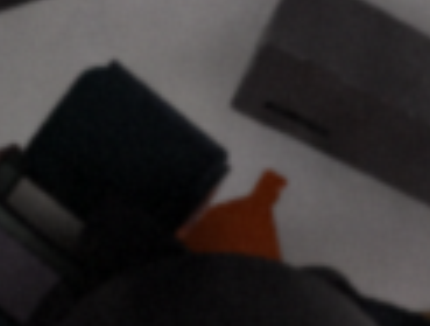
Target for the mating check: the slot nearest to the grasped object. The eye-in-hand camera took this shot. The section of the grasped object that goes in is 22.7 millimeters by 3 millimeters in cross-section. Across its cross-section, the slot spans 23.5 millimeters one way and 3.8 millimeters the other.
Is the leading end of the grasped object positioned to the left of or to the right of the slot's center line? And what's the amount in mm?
0.0 mm
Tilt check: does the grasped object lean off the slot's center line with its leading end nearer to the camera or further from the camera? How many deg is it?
Further, 3°
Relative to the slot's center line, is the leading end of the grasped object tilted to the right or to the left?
Right
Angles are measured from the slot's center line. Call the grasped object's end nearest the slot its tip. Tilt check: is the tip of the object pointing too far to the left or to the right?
right
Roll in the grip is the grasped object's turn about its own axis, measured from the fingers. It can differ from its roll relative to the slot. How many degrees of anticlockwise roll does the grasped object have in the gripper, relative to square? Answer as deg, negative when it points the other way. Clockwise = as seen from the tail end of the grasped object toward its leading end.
+12
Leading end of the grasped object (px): (276, 175)
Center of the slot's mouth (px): (296, 118)
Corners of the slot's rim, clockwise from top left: (267, 100), (330, 131), (325, 136), (263, 106)
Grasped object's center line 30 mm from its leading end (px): (232, 248)
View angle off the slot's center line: 51°
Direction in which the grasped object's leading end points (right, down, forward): [0.45, -0.71, 0.54]
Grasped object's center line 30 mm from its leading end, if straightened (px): (248, 258)
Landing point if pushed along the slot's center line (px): (295, 121)
